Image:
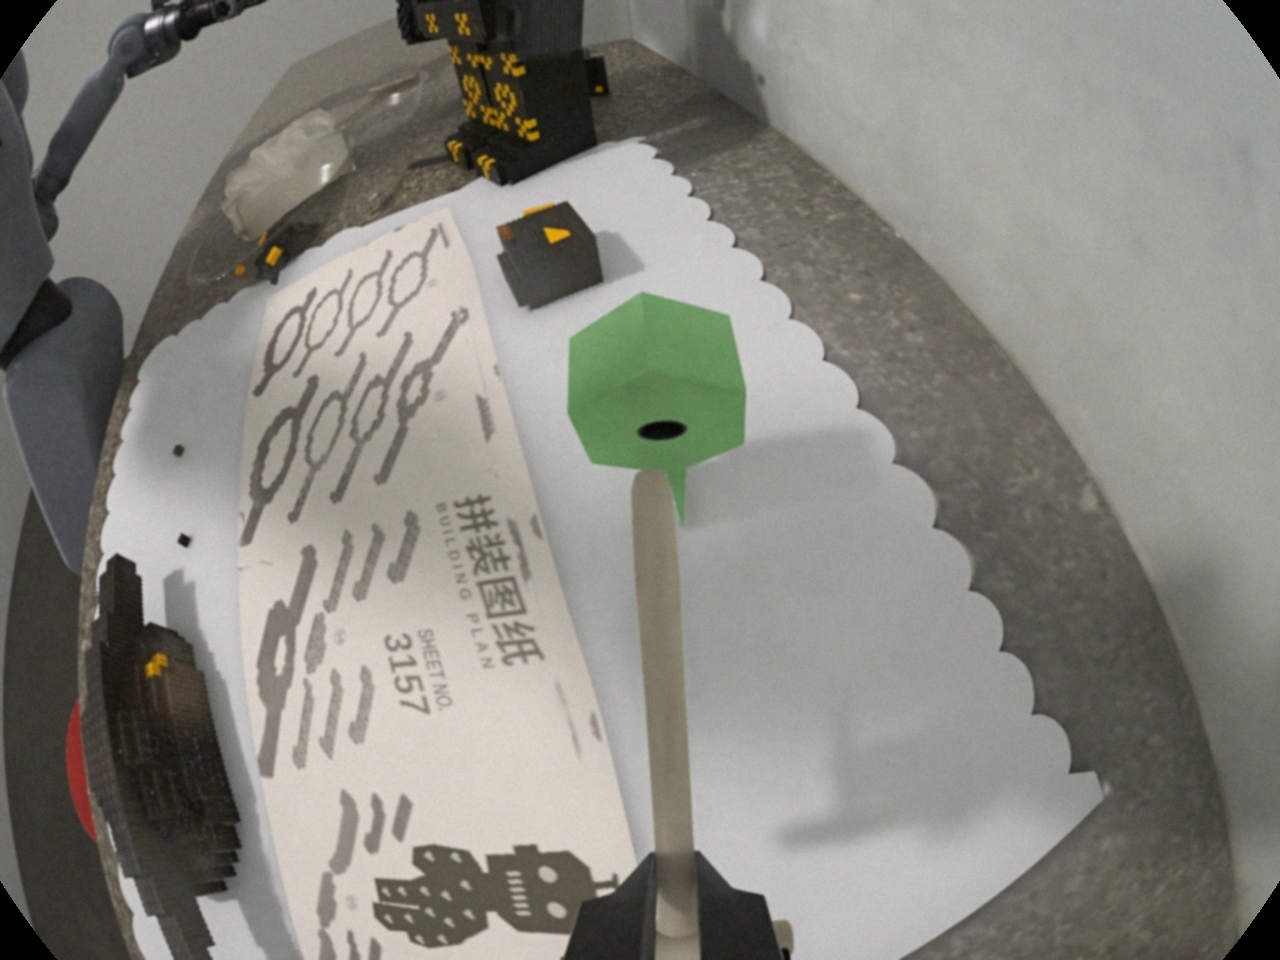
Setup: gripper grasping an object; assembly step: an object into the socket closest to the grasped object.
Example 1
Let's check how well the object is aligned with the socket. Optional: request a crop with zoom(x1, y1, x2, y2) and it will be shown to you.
zoom(460, 350, 770, 660)
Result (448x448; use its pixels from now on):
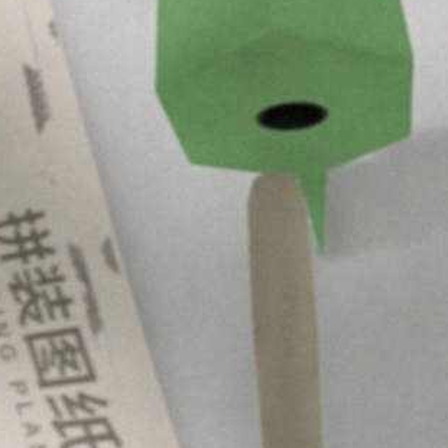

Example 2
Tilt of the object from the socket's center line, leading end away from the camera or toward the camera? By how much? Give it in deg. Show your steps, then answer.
If it were straight, the object would be seen about 62° from end-on
It's seen about 62° from end-on
Its back end leans 62 - 62 = 0°
=> 0°

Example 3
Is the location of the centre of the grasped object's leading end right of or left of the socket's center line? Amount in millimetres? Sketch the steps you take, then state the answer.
Leading end at x=274, y=174, socket at x=292, y=116
Gap along the axis ≈ 15.6 mm
Pushed straight in, it lands at x=269, y=108
Its miss has a component of 22.0 px left
Scale that way ≈ 4.78 px/mm
Offset = 22.0 / 4.78 = 4.6 mm
=> Left, 4.6 mm

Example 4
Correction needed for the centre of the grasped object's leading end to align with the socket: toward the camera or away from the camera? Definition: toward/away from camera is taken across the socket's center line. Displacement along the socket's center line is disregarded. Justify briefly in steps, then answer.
Leading end at x=274, y=174, socket at x=292, y=116
Gap along the axis ≈ 15.6 mm
Pushed straight in, it lands at x=269, y=108
Its miss has a component of 9.8 px toward the camera
Scale that way ≈ 2.6 px/mm
Offset = 9.8 / 2.6 = 3.8 mm
=> Away

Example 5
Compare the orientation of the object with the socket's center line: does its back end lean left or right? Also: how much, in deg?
0°
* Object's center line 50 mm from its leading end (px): x=292, y=430
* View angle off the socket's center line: 57°
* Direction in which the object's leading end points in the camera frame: [-0.05, -0.89, 0.45]
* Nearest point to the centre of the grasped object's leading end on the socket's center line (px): x=298, y=181
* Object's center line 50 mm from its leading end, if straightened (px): x=293, y=430
